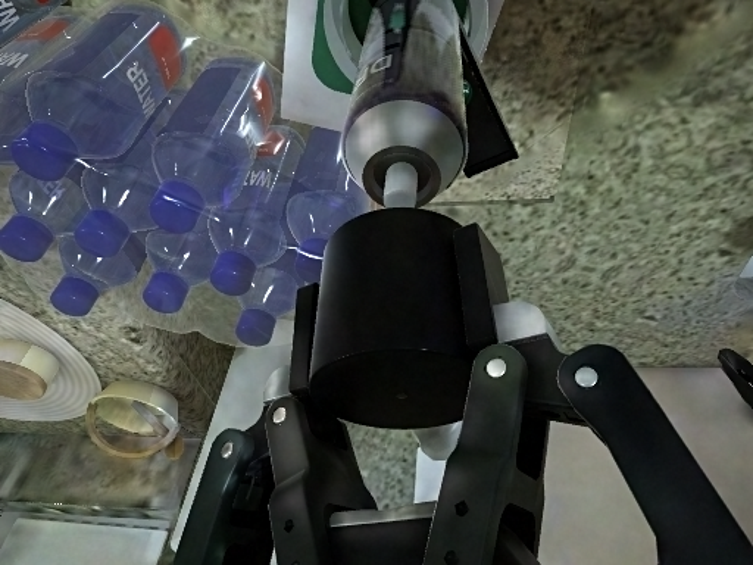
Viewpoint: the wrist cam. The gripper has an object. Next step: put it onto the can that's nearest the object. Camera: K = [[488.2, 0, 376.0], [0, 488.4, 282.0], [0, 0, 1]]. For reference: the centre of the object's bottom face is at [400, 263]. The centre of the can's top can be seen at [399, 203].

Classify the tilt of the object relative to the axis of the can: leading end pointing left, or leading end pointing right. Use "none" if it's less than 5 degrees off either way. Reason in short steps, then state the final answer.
Leading end at [400, 263]
30 mm back along its center line: [401, 341]
If it were straight, that would be at [395, 336]
The difference has a component of 6.1 px right
At about 3.4 px/mm, that's 6.1 / 3.4 = 1.8 mm
Its rear end leans asin(1.8 / 30) = 3° that way, so its leading end points left
So: none
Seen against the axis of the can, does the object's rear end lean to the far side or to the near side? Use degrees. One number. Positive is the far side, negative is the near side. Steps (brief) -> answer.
Leading end at [400, 263]
30 mm back along its center line: [401, 341]
If it were straight, that would be at [395, 336]
The difference has a component of 4.5 px to the far side
At about 1.97 px/mm, that's 4.5 / 1.97 = 2.3 mm
Its rear end leans asin(2.3 / 30) = 4° that way, so its leading end points to the near side
So: 4
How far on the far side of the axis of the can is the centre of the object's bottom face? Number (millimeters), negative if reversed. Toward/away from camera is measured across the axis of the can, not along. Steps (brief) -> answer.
Leading end at [400, 263], can at [399, 203]
Gap along the axis ≈ 25.3 mm
Pushed straight on, it lands at [404, 213]
Its miss has a component of 9.8 px to the far side
Scale that way ≈ 2.14 px/mm
Offset = 9.8 / 2.14 = 4.6 mm
So: 4.6
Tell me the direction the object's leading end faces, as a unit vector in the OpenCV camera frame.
[0.02, -0.80, 0.60]
